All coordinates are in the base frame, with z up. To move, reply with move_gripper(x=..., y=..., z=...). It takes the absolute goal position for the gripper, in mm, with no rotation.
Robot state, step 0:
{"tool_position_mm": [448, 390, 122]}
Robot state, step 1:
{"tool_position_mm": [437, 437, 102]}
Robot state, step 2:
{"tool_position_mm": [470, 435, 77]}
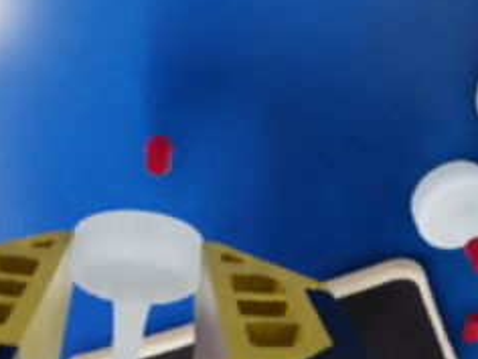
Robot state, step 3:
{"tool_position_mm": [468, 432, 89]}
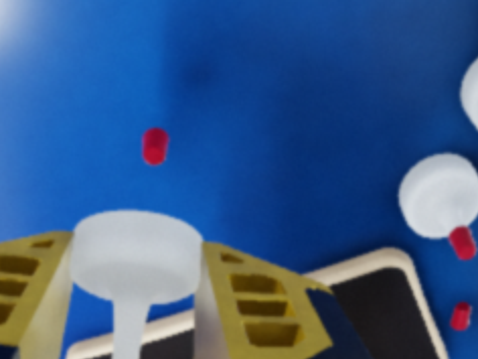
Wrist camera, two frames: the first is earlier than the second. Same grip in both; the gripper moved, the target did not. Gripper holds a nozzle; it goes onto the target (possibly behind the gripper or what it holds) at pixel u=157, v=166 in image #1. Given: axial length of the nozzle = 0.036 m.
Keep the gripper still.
move_gripper(x=468, y=432, z=89)
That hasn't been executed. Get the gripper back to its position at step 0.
move_gripper(x=448, y=390, z=122)
